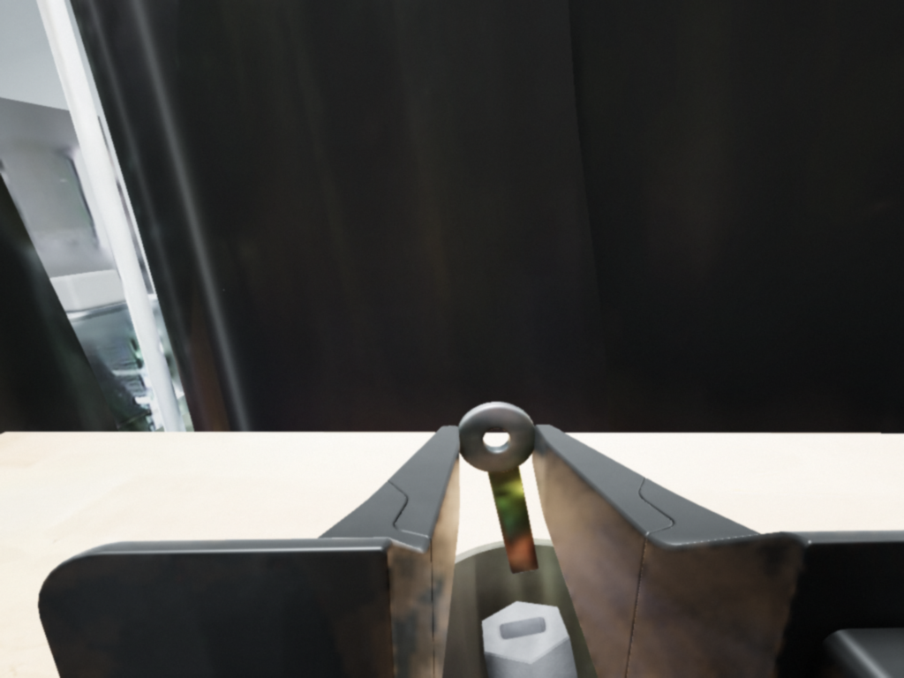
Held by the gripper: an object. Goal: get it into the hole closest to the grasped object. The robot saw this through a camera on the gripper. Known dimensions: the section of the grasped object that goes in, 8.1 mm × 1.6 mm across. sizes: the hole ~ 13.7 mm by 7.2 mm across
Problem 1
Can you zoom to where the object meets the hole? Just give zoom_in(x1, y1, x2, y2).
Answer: zoom_in(400, 368, 710, 678)
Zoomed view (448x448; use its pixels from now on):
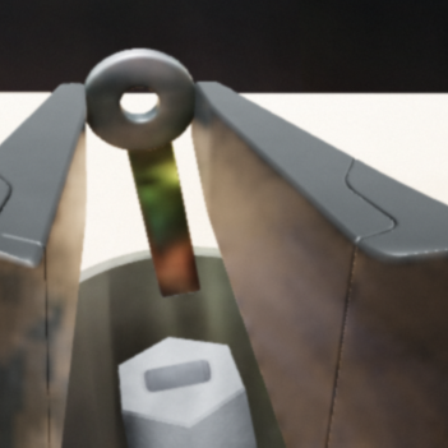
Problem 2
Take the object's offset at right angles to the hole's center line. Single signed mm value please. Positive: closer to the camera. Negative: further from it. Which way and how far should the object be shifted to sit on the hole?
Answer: -4.6
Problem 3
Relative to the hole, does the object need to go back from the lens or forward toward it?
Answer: Back from the lens, 4.6 mm.
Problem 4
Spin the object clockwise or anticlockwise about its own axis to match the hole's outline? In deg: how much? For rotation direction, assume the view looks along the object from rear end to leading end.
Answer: anticlockwise, 3 degrees
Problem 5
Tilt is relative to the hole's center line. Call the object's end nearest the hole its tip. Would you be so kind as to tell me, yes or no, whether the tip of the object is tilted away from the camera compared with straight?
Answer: Yes
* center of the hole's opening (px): [177, 375]
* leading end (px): [181, 293]
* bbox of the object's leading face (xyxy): [161, 287, 200, 299]
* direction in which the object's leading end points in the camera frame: [0.22, 0.91, 0.36]
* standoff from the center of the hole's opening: 18.5 mm
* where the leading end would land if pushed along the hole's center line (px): [199, 387]
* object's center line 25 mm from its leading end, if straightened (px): [156, 167]
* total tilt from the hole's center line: 23 degrees
